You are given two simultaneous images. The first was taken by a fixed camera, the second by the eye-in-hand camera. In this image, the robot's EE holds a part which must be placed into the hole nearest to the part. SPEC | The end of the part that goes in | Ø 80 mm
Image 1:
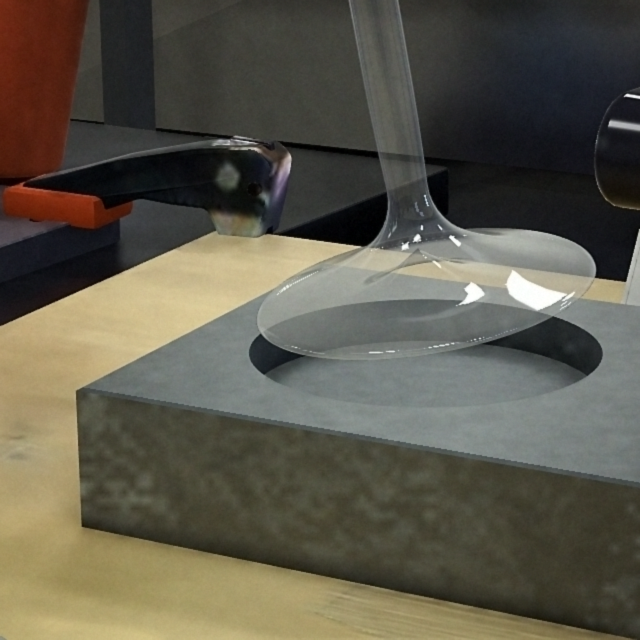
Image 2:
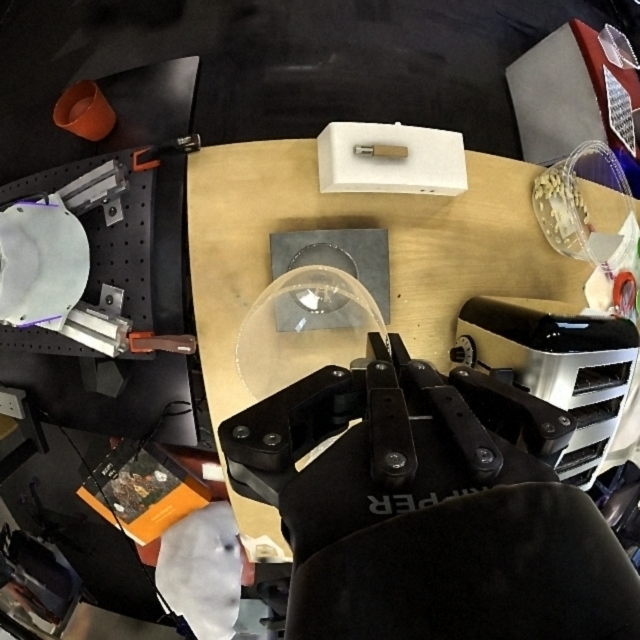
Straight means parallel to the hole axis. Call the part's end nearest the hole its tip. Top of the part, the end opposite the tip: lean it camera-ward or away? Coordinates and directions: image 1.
Away
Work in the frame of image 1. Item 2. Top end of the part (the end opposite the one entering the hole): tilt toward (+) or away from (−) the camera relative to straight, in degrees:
3°
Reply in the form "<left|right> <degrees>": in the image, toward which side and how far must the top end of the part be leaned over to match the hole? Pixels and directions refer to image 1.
right 9
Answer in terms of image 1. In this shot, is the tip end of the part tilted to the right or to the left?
It's tilted to the right.
